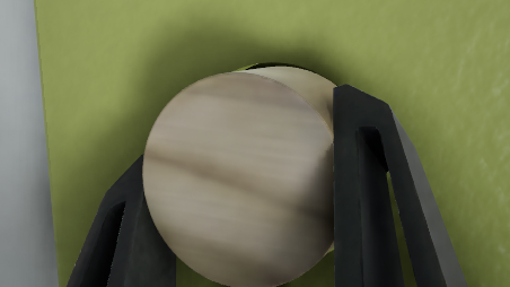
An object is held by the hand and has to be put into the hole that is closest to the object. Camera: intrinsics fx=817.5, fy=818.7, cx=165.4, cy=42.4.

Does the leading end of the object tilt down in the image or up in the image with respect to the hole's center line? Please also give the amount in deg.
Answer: down, 1 deg

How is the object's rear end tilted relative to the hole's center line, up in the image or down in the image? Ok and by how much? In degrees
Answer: up, 1 deg

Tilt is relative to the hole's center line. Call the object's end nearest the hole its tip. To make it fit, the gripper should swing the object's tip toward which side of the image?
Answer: Left

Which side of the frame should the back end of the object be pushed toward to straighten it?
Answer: Right

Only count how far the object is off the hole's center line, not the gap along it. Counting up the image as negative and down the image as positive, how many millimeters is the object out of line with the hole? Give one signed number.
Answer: -2.5 mm

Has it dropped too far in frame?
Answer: No

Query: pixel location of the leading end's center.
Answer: (282, 159)

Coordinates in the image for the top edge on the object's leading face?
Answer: (284, 66)

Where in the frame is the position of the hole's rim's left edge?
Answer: (180, 156)

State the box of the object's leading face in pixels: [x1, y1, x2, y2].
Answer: [197, 66, 376, 252]

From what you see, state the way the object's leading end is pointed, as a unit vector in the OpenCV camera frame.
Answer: [0.43, -0.02, 0.90]

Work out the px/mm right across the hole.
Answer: 5.5

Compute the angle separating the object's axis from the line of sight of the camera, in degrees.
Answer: 20 deg

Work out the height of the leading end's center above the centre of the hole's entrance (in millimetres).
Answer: 9.2 mm

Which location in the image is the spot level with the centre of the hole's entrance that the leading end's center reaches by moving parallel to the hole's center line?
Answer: (294, 150)

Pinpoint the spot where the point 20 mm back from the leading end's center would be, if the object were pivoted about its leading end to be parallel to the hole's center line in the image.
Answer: (252, 183)
